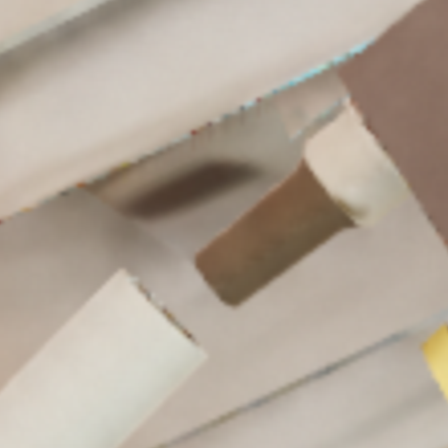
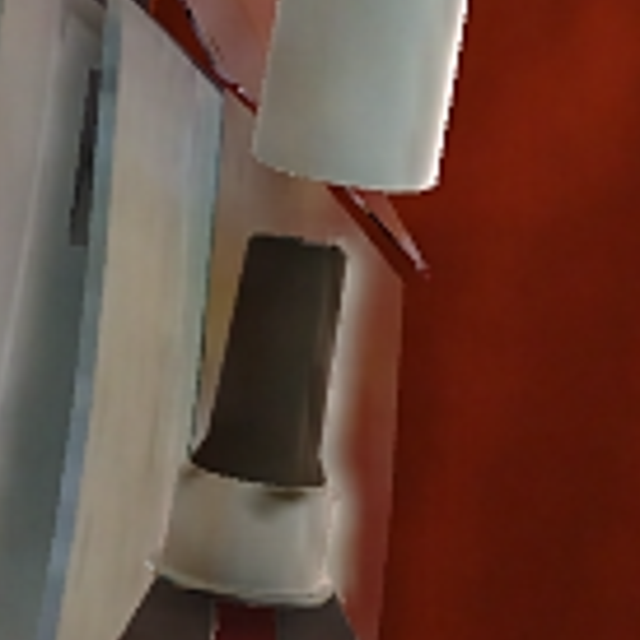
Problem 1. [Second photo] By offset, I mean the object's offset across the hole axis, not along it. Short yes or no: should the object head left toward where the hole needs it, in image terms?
No
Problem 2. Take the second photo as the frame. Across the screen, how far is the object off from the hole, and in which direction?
2.5 mm to the left
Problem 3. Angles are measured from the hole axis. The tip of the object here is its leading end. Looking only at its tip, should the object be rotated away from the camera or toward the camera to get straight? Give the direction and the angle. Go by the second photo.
Toward the camera, 9°
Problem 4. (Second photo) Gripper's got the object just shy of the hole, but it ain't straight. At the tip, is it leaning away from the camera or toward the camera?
Away
